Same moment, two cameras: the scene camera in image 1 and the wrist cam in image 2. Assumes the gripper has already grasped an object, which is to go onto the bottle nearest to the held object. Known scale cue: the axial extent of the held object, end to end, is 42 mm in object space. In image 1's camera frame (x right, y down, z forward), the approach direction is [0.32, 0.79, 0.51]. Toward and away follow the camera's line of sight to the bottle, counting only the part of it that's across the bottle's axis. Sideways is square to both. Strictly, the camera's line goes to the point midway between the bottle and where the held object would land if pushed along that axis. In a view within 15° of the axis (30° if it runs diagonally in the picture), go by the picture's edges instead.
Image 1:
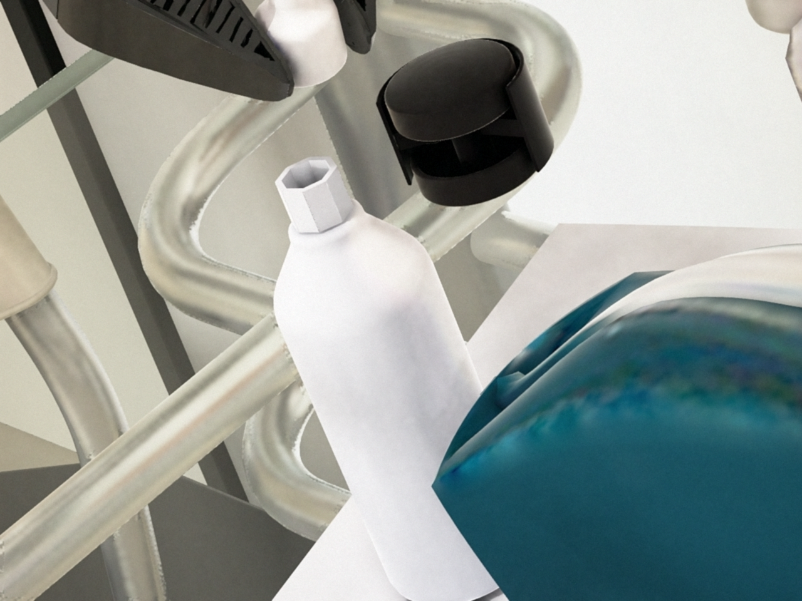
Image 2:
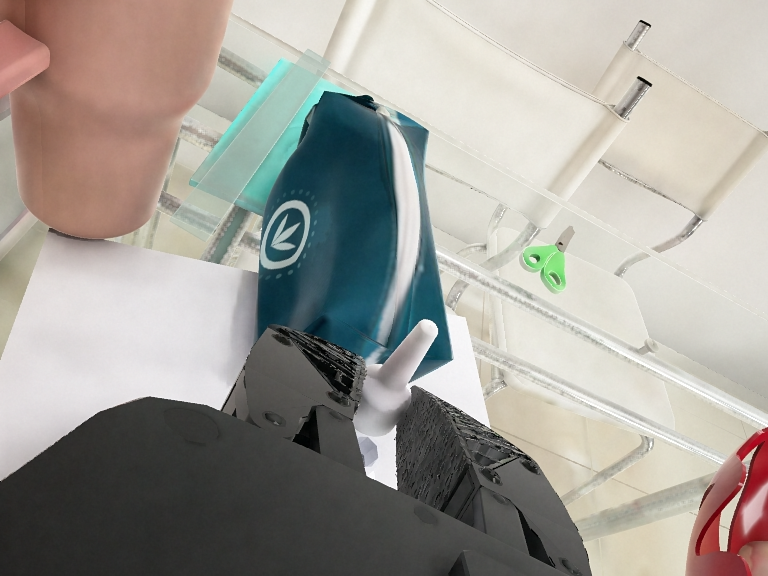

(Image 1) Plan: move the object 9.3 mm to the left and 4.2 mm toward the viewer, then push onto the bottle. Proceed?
No. Swing the object's tail end 8° to the left and 10° away from the viewer, pivoting on its leading end. Then make that move, and slide it straight on.
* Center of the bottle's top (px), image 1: [305, 174]
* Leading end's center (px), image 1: [305, 63]
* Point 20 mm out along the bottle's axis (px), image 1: [275, 100]
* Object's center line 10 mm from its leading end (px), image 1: [297, 27]
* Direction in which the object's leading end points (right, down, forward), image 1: [0.15, 0.75, 0.64]
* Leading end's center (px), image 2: [367, 412]
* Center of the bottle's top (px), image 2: [364, 451]
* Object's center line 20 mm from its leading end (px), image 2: [394, 374]
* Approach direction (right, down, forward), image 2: [-0.44, 0.56, 0.70]
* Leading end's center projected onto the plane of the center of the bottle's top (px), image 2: [339, 438]
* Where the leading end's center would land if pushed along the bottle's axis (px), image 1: [340, 150]
